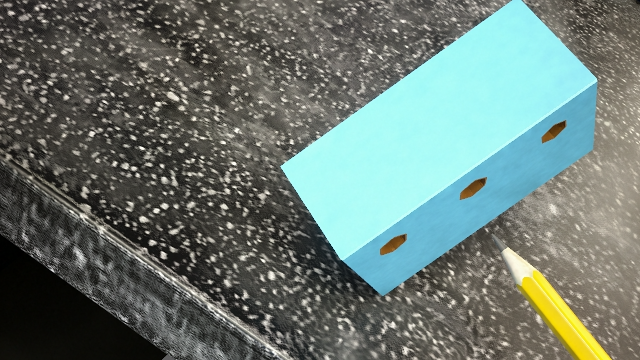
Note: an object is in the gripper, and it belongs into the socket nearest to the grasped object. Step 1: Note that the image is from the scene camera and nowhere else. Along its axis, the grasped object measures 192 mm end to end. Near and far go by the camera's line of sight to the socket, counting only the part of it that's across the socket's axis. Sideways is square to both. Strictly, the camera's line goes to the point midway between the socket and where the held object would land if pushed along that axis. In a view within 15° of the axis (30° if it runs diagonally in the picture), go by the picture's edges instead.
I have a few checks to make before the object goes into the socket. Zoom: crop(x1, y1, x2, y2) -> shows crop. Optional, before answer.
crop(430, 140, 640, 350)
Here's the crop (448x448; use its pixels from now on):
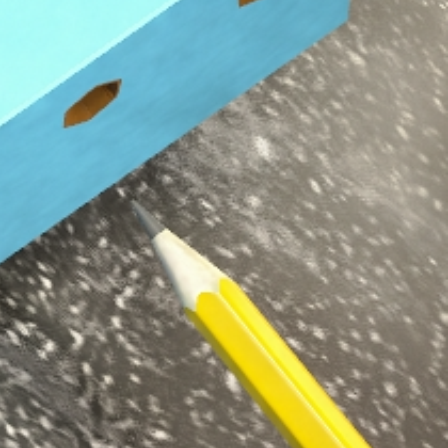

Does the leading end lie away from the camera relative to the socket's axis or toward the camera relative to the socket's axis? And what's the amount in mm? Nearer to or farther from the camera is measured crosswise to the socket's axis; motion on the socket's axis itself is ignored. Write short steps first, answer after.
Leading end at (131, 200), socket at (92, 103)
Gap along the axis ≈ 13.3 mm
Pushed straight in, it lands at (70, 121)
Its miss has a component of 1.4 px away from the camera
Scale that way ≈ 2.53 px/mm
Offset = 1.4 / 2.53 = 0.6 mm
=> away, 0.6 mm

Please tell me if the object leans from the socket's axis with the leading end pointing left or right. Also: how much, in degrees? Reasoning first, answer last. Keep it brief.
Leading end at (131, 200)
30 mm back along its center line: (287, 394)
If it were straight, that would be at (282, 395)
The difference has a component of 4.7 px right
At about 8.42 px/mm, that's 4.7 / 8.42 = 0.6 mm
Its back end leans asin(0.6 / 30) = 1° that way, so its leading end points left
=> left, 1°

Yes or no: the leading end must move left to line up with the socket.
no

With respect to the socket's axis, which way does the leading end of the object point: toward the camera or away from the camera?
toward
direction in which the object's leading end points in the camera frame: [-0.55, -0.76, 0.34]
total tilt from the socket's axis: 7°
